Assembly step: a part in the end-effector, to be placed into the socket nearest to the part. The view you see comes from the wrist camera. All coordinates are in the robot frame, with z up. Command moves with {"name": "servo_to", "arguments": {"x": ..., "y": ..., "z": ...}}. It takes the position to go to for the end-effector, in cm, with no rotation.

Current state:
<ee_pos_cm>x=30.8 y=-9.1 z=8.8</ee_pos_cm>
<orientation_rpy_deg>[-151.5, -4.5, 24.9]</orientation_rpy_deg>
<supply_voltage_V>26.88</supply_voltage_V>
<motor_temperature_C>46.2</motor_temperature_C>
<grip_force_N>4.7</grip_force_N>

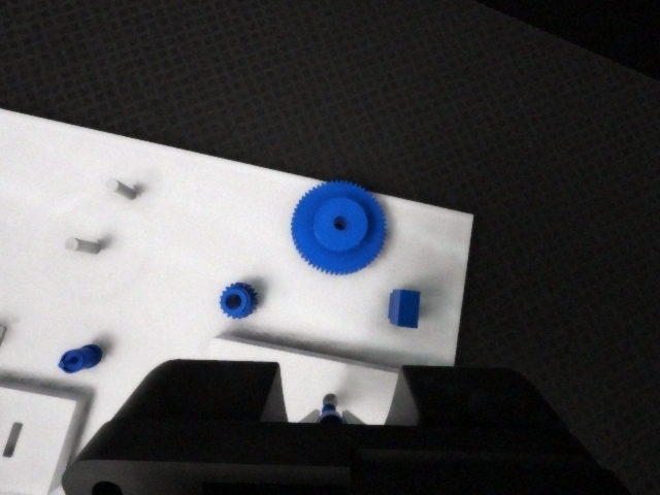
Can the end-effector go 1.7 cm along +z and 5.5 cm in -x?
{"name": "servo_to", "arguments": {"x": 25.3, "y": -9.1, "z": 10.5}}

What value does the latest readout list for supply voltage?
26.88 V
